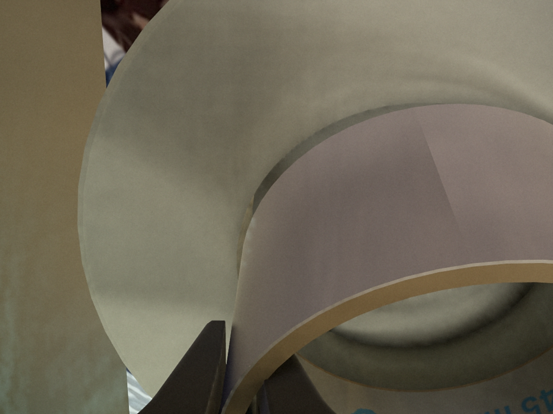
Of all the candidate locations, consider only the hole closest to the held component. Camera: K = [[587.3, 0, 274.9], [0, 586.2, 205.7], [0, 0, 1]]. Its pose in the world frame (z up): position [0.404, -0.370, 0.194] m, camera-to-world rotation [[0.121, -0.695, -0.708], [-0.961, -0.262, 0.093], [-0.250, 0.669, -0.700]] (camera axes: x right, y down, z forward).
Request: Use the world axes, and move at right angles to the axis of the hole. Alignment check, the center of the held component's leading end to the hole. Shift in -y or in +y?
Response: +y

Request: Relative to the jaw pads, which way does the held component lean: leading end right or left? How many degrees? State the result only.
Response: right, 4°

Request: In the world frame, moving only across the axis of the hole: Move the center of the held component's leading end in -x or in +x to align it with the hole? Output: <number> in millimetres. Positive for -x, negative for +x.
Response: 5.6

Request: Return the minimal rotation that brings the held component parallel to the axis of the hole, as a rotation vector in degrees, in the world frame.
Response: [-5, 8, 3]

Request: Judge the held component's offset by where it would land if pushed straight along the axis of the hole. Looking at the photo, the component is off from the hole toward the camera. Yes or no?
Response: Yes

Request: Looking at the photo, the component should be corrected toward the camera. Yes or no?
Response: No

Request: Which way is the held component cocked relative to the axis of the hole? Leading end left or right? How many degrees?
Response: left, 2°

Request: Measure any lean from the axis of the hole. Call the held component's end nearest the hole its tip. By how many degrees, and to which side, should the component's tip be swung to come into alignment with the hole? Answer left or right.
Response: 2 degrees, right

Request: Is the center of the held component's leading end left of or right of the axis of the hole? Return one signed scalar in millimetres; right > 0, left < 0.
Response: 3.8

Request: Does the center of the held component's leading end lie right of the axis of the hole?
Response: yes

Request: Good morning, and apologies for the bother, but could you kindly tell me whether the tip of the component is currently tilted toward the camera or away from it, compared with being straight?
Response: Toward

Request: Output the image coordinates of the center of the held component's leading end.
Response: [428, 277]

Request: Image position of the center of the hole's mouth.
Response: [410, 274]

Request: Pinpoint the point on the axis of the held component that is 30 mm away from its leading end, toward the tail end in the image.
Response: [457, 387]

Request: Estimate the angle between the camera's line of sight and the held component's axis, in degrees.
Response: 42°

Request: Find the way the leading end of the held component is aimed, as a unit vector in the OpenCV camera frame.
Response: [0.04, -0.56, 0.83]

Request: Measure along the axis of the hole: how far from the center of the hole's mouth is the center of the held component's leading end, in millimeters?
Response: 9.9 mm

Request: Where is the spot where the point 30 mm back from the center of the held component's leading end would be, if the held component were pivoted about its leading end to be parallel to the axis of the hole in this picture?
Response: [448, 368]

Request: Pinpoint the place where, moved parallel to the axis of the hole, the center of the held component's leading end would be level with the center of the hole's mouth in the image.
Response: [422, 255]
